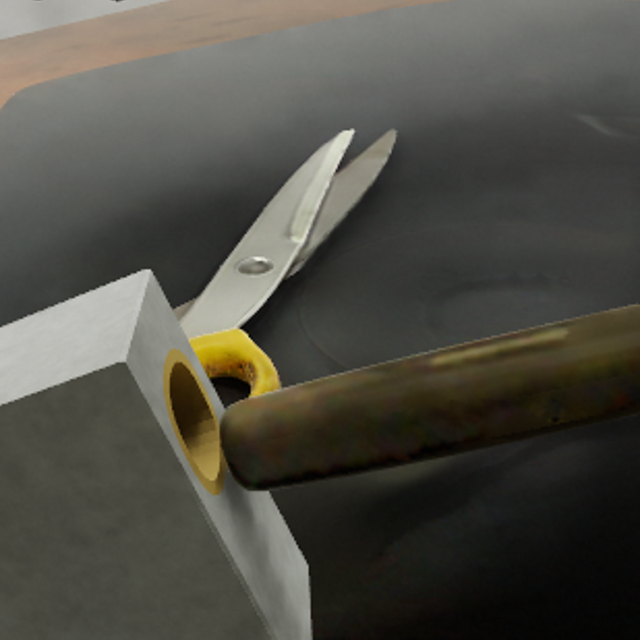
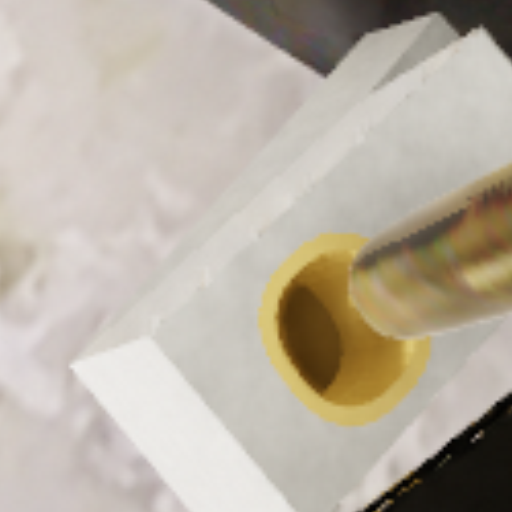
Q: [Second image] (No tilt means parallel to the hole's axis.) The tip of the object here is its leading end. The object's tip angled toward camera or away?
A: toward
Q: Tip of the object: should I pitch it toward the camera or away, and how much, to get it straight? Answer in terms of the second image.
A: Away, 4°
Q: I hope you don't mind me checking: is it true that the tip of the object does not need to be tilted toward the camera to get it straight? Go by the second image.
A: Yes
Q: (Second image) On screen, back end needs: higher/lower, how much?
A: Lower, 2°
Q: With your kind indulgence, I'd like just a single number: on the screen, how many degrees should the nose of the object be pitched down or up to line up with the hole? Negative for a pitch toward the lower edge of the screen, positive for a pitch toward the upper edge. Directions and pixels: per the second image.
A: +2°
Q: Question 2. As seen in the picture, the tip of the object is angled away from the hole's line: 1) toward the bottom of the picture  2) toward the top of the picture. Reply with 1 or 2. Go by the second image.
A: 1
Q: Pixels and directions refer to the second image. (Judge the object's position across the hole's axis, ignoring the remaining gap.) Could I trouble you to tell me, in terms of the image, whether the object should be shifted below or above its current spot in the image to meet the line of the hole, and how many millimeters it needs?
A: Below, 2.9 mm
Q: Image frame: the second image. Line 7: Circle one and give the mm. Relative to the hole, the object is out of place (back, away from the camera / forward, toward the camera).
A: Back, away from the camera, 5.1 mm
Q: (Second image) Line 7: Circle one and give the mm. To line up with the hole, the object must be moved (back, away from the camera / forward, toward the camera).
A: Forward, toward the camera, 5.1 mm
